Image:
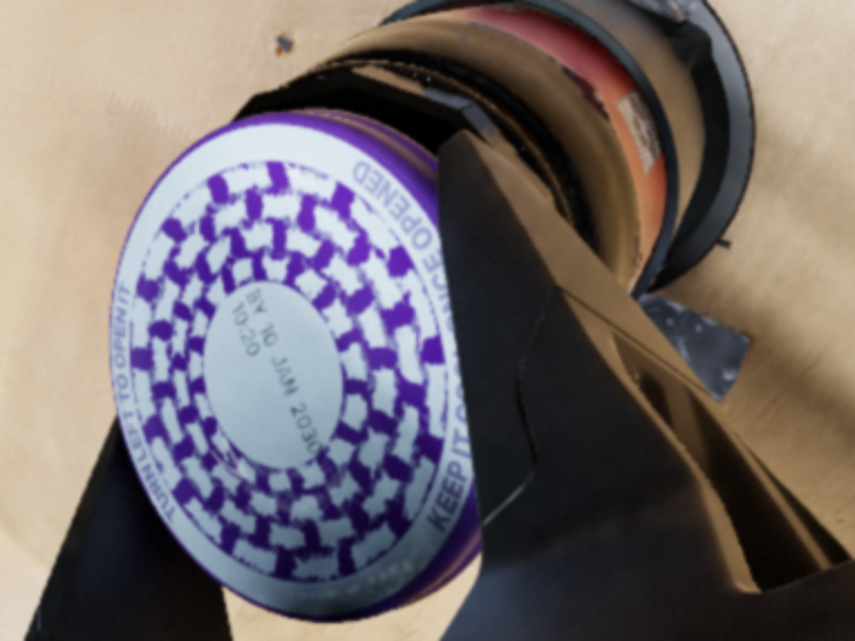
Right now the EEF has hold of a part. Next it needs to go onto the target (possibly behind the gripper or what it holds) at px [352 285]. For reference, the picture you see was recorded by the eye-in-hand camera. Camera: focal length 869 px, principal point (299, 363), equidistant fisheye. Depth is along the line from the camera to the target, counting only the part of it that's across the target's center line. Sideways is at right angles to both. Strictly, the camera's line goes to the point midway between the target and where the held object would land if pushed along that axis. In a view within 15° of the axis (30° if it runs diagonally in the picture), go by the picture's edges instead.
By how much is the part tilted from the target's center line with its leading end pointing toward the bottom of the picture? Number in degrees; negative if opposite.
18.6
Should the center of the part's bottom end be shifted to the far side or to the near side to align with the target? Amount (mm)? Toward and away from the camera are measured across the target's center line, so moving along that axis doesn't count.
Near side, 5 mm
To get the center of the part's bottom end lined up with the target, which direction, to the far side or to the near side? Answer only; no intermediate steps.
Near side
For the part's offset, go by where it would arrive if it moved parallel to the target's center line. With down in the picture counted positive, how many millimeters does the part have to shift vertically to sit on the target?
-4 mm
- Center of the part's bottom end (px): (302, 368)
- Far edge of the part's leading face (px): (170, 471)
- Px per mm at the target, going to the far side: 5.9
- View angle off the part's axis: 41.5°
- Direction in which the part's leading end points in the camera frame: [0.65, -0.13, 0.75]
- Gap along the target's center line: 15 mm
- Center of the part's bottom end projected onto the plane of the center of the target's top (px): (351, 327)
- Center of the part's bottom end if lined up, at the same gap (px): (303, 324)
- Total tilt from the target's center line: 18.6°
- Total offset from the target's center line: 7 mm
